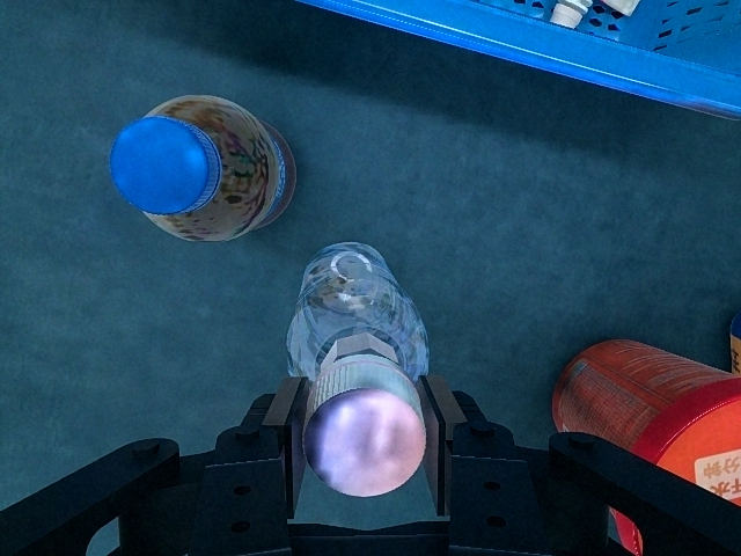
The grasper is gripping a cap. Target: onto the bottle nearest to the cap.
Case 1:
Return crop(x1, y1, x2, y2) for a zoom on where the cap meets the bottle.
crop(290, 310, 480, 500)
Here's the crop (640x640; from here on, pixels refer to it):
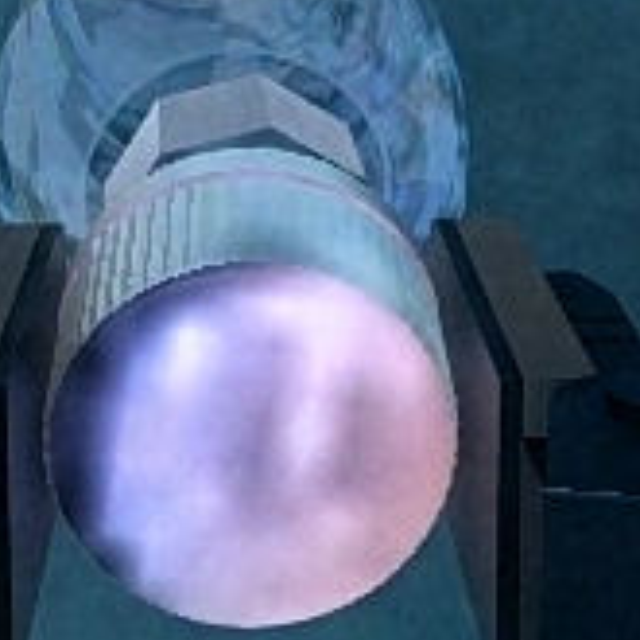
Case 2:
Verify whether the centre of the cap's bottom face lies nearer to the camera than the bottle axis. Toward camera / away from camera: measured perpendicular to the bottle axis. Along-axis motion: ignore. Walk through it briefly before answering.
Leading end at [249, 323], bottle at [247, 267]
Gap along the axis ≈ 9.9 mm
Pushed straight on, it lands at [242, 277]
Its miss has a component of 8.3 px further from the camera
Scale that way ≈ 10.33 px/mm
Offset = 8.3 / 10.33 = 0.8 mm
=> No
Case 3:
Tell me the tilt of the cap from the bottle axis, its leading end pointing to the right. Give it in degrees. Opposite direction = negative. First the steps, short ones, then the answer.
Leading end at [249, 323]
20 mm back along its center line: [251, 451]
If it were straight, that would be at [265, 437]
The difference has a component of 16.1 px to the left
At about 13.38 px/mm, that's 16.1 / 13.38 = 1.2 mm
Its tail end leans asin(1.2 / 20) = 3° that way, so its leading end points to the right
=> 3
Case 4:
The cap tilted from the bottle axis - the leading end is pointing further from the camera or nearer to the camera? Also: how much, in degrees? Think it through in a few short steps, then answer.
If it were straight, the cap would be seen about 25° from end-on
It's seen about 28° from end-on
Its tail end leans 28 - 25 = 3° further from the camera, so its leading end points nearer to the camera
=> 3 degrees nearer
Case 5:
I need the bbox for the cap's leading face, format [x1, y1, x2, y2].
[62, 147, 435, 489]
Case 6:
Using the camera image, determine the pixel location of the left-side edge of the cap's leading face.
[63, 347]
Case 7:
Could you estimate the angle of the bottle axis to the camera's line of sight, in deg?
23
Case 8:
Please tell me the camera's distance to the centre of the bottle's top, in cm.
16.3 cm
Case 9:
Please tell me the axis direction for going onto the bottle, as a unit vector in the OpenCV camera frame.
[-0.07, -0.18, 0.98]
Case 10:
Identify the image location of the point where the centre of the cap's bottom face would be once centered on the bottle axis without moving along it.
[254, 313]
